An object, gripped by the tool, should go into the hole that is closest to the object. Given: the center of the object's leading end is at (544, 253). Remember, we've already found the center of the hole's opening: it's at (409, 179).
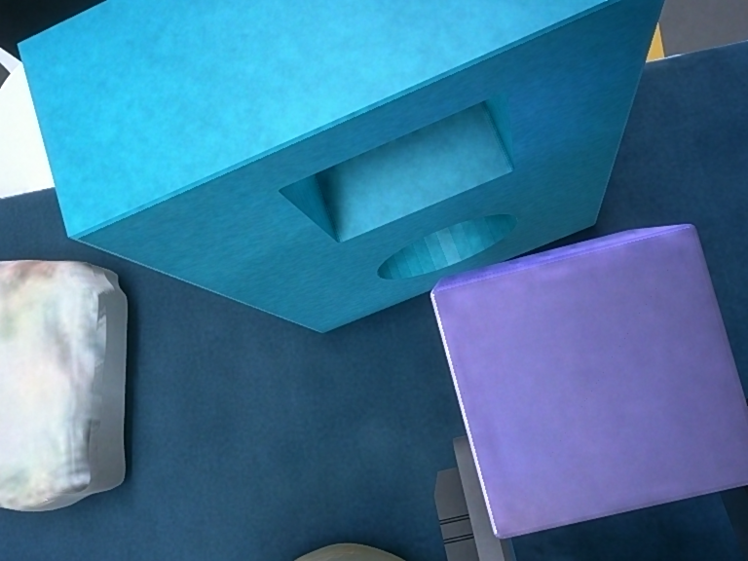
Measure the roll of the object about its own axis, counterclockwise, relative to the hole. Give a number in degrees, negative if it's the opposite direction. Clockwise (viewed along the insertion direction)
-1.2
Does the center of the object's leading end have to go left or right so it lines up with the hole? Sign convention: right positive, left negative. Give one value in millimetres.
-22
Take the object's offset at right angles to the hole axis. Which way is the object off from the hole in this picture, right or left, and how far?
Right, 22 mm
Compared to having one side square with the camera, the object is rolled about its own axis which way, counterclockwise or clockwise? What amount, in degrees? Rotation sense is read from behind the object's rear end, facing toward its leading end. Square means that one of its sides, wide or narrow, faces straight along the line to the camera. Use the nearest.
5.7 deg clockwise
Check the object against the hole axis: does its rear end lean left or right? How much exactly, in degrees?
7.0 deg left
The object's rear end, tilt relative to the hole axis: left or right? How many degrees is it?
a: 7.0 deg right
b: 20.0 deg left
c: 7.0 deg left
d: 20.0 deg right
c
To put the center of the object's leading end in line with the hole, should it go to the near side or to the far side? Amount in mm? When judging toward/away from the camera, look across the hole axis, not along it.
4 mm to the far side
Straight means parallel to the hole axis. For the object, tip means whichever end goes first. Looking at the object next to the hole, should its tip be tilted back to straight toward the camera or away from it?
Its tip should be tilted back away from the camera.
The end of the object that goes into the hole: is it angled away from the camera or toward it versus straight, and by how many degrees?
Toward the camera, 13.5°
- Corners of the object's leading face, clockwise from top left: (437, 278), (632, 226), (694, 218), (428, 289)
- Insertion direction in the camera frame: [-0.33, -0.91, 0.24]
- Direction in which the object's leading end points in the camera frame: [-0.26, -0.96, -0.01]
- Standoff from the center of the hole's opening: 30 mm
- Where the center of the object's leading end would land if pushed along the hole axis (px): (493, 136)
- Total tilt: 15.2 deg
